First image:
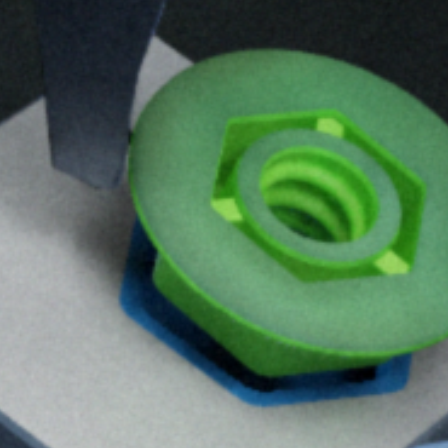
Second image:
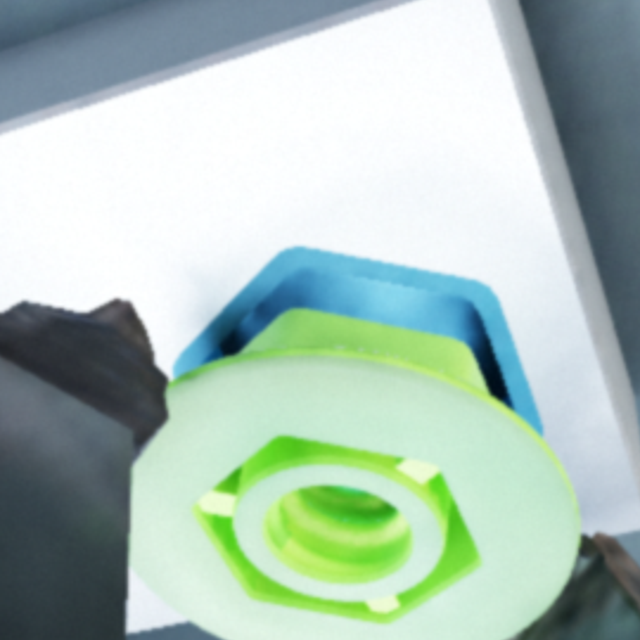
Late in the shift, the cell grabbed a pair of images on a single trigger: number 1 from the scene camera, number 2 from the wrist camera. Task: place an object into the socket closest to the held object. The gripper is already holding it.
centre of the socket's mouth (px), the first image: [271, 292]
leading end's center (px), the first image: [280, 273]
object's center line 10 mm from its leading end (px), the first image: [313, 207]
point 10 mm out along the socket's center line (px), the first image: [300, 217]
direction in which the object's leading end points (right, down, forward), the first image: [-0.26, 0.64, 0.72]
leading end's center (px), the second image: [355, 426]
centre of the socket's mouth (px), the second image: [359, 403]
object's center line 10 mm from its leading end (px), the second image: [340, 517]
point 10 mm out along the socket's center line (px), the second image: [348, 480]
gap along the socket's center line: 2.9 mm
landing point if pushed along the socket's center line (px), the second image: [358, 405]
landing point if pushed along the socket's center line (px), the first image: [272, 294]
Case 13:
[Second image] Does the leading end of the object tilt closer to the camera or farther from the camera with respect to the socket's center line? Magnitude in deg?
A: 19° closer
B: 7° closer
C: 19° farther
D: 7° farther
B
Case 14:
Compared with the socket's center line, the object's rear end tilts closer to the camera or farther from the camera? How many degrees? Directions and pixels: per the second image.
7° farther
